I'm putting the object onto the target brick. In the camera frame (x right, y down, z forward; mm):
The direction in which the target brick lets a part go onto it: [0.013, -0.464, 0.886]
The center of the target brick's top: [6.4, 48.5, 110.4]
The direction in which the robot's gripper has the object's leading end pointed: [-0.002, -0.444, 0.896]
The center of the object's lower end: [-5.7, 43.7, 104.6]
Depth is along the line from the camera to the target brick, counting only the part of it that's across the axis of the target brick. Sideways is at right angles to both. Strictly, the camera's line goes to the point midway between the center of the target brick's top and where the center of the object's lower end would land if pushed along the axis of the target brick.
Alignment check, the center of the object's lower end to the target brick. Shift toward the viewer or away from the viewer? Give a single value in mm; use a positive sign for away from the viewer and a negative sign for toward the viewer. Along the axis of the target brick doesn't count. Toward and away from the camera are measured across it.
+6.9

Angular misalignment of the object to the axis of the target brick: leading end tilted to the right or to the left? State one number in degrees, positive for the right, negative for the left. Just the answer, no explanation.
-1

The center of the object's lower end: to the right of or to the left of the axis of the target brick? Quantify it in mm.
left, 12.1 mm

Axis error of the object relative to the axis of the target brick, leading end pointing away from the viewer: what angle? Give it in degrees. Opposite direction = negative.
+1
